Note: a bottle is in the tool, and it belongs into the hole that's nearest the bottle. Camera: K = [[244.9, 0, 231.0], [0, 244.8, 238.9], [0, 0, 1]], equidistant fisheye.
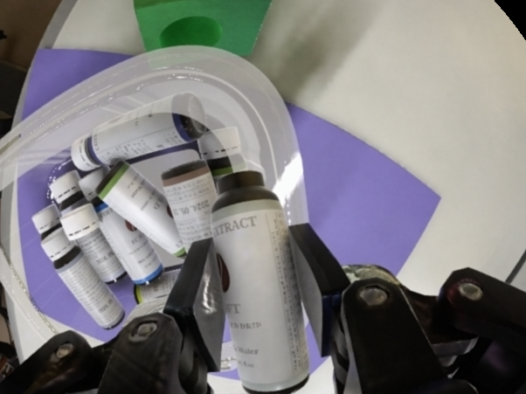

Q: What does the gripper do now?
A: Tilt the bottle's rear end 2 degrees right and 14 degrees farther from the camera, pivoting on its leading end. Shift the bottle 5 mm left and 2 mm closer to the camera. Then push it straight in.
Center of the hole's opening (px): [190, 37]
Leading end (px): [239, 180]
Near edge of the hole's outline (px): [184, 17]
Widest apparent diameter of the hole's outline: 64 px
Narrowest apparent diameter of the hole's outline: 37 px
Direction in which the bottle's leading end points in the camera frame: [-0.18, -0.98, 0.12]
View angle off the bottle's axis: 70 degrees
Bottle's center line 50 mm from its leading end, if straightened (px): [269, 315]
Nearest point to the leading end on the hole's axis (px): [226, 182]
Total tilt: 14 degrees
